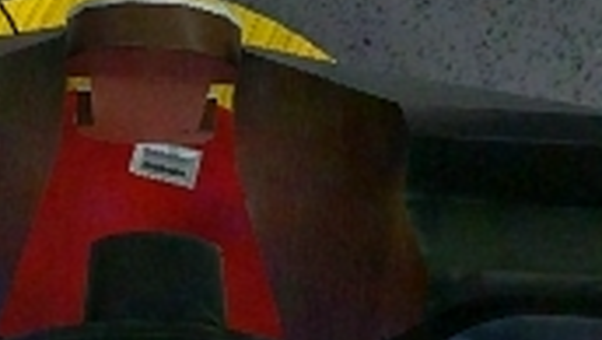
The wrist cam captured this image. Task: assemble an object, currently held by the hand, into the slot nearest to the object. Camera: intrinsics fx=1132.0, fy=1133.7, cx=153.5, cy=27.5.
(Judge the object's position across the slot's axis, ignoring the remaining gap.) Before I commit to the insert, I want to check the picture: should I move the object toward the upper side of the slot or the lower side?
Move it toward the lower side in the picture.
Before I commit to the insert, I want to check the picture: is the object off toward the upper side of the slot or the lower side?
It's off toward the upper side in the picture.
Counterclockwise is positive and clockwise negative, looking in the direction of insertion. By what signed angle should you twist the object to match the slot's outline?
-11.7°
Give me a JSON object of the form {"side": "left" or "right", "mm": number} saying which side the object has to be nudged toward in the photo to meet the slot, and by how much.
{"side": "right", "mm": 4.9}
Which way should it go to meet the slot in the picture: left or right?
Right
